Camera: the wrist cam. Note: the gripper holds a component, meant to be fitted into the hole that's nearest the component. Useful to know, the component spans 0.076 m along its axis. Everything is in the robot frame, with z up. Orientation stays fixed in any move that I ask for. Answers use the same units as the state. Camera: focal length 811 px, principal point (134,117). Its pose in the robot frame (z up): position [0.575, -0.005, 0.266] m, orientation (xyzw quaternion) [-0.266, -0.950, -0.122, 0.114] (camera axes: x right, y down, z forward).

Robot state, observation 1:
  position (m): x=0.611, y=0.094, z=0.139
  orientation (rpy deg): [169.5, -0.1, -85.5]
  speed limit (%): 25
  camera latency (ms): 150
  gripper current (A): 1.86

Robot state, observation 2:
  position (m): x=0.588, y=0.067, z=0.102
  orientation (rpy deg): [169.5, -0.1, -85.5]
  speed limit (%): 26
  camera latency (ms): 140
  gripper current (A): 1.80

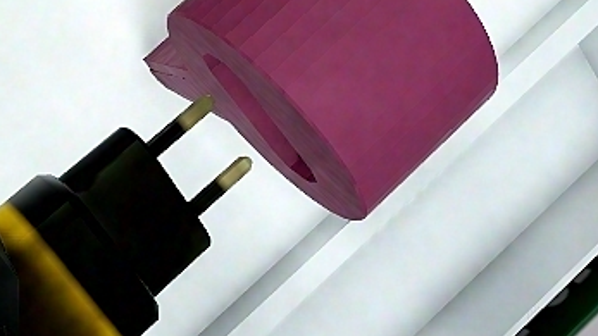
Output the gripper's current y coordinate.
0.067
